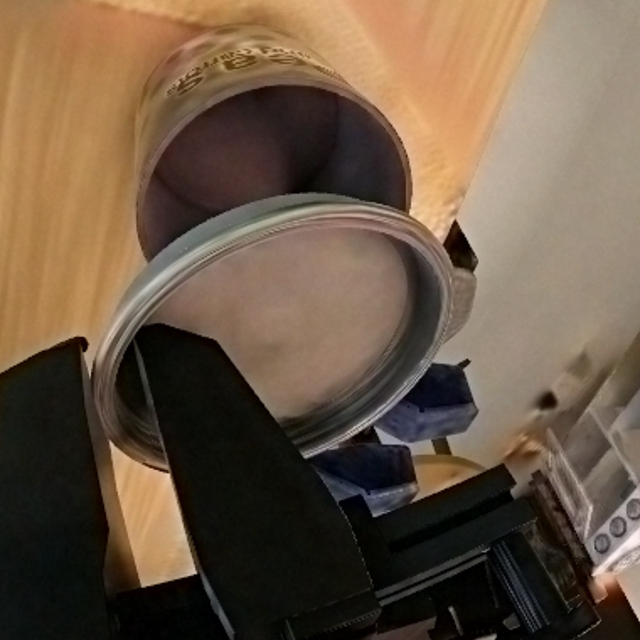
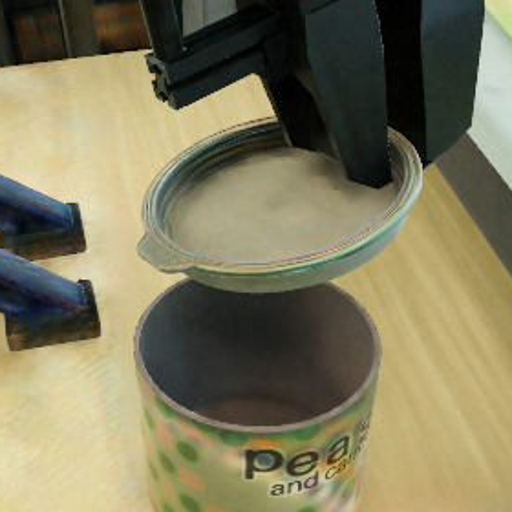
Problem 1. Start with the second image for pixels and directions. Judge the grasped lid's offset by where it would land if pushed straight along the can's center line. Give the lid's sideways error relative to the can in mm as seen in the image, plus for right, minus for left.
+5 mm

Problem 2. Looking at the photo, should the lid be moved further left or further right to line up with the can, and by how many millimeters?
Further left, 5 mm

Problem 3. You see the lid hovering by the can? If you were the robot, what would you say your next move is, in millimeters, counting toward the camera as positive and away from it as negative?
+8 mm

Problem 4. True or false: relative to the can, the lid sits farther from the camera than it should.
True

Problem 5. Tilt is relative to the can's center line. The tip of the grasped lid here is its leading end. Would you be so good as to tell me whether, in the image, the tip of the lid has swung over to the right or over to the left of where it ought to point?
It has swung 10.7° over to the right.
